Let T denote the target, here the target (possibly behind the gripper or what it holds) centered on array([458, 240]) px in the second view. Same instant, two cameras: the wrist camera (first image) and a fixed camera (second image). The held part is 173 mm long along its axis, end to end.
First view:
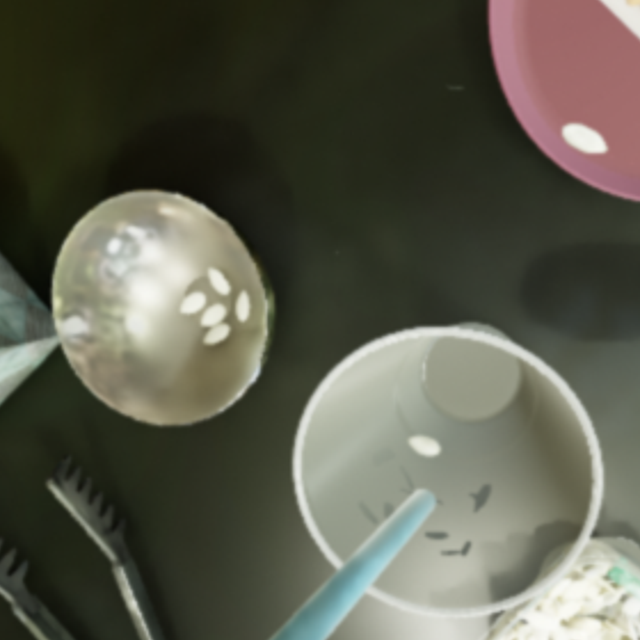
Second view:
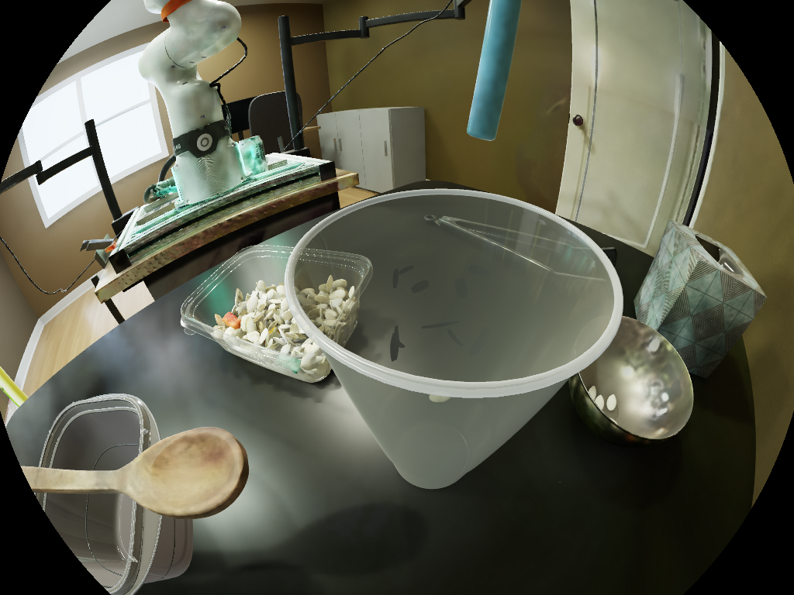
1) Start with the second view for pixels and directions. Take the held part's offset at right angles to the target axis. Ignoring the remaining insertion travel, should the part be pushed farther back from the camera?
Yes.
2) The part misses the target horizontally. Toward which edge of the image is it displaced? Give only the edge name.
right
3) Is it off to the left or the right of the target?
right
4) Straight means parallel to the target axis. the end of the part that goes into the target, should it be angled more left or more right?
right
